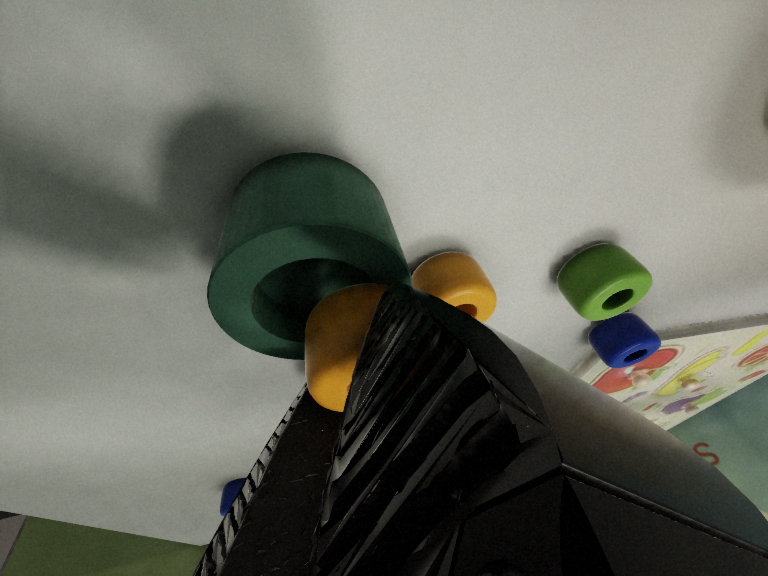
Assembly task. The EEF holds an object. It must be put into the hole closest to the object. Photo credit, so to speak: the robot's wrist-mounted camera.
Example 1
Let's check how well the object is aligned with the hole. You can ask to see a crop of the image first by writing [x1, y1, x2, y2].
[140, 120, 490, 470]
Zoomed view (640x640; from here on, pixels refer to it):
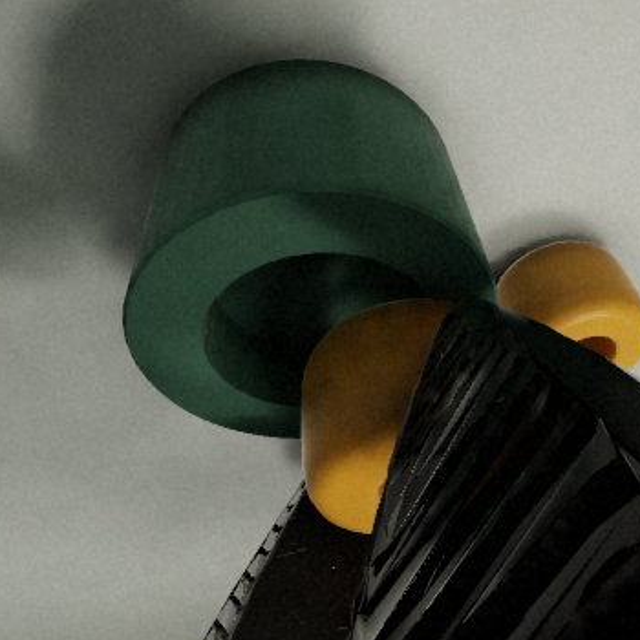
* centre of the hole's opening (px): (324, 340)
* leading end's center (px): (405, 361)
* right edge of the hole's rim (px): (437, 325)
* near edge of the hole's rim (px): (306, 253)
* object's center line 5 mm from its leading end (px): (410, 390)
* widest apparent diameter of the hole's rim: 234 px
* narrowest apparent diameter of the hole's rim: 154 px
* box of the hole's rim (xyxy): [202, 252, 436, 407]
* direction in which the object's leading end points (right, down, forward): [-0.18, -0.72, 0.67]
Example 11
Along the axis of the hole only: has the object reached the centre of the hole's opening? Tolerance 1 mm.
yes
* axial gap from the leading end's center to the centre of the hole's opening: 0.2 mm
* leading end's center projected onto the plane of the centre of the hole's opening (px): (405, 360)
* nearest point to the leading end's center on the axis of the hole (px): (324, 341)
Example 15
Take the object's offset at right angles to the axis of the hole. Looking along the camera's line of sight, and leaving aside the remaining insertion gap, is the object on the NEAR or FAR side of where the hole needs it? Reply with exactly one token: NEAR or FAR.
FAR
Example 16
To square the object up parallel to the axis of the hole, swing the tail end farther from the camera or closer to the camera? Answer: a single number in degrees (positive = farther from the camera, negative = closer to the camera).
-0.6
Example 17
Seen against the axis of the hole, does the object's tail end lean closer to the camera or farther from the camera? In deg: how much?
0.6 degrees farther
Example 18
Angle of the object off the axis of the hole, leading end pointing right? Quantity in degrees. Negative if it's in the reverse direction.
0.7
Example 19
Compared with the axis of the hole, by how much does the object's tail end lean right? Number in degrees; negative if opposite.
-0.7
